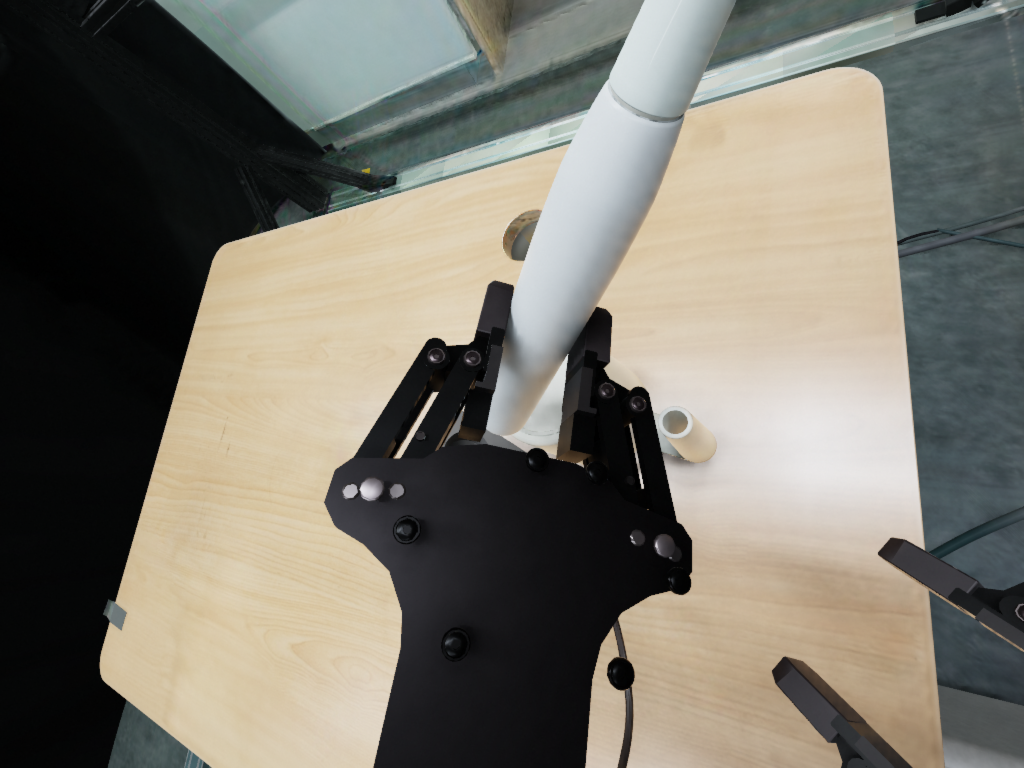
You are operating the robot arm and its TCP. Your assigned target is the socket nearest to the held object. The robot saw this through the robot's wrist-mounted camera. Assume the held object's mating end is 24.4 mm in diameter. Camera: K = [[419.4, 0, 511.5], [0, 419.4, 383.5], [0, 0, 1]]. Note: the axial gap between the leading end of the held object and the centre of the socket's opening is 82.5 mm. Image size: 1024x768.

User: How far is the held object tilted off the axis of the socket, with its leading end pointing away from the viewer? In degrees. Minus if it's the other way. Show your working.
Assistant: If it were straight, the held object would be seen about 25° from end-on
It's seen about 25° from end-on
Its back end leans 25 - 25 = 0°
=> 0
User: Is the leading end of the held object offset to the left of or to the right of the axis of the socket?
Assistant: right
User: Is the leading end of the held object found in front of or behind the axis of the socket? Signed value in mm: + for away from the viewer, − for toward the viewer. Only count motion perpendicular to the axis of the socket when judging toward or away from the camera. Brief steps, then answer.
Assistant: Leading end at (502,412), socket at (467,452)
Gap along the axis ≈ 82.5 mm
Pushed straight in, it lands at (479,462)
Its miss has a component of 5.1 px toward the viewer
Scale that way ≈ 1.49 px/mm
Offset = 5.1 / 1.49 = 3.4 mm
=> -3.4
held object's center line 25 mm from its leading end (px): (512,389)
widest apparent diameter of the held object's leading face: 51 px
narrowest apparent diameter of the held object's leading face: 46 px
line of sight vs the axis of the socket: 19 deg
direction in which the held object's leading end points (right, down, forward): [-0.20, 0.45, 0.87]
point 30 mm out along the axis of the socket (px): (472,436)
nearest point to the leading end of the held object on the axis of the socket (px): (485,399)
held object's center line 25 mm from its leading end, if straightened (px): (512,389)
